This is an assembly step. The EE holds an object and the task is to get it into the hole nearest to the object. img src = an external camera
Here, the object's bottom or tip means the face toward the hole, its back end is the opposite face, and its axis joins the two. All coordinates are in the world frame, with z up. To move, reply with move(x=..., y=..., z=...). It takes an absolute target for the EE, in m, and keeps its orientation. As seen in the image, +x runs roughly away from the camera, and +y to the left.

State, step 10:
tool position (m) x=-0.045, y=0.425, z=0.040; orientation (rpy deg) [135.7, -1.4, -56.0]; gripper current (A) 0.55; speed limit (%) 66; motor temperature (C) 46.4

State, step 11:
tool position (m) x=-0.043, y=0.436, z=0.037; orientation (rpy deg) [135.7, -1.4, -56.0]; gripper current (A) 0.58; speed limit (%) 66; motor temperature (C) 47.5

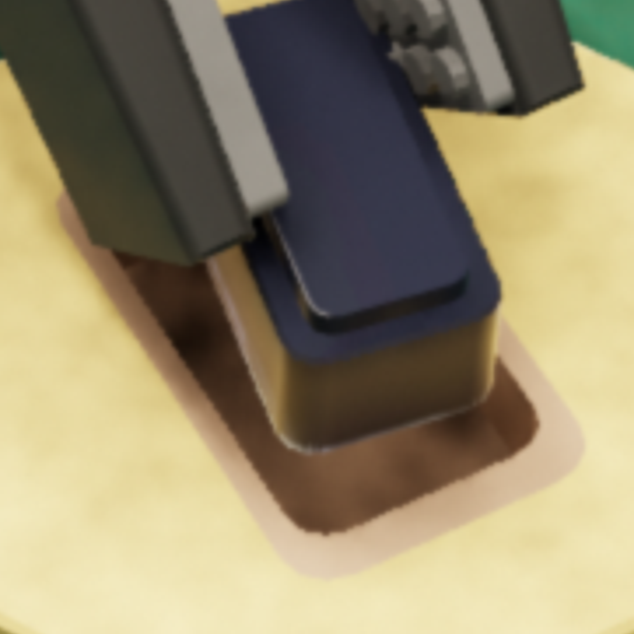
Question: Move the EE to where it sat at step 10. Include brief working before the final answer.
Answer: Now at x=-0.043, y=0.436, z=0.037
Move by x=-0.002, y=-0.011, z=0.003
x: -0.043 - 0.002 = -0.045
y: 0.436 - 0.011 = 0.425
z: 0.037 + 0.003 = 0.040
=> move(x=-0.045, y=0.425, z=0.040)

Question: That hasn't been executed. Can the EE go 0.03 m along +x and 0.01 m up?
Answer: move(x=-0.013, y=0.436, z=0.047)
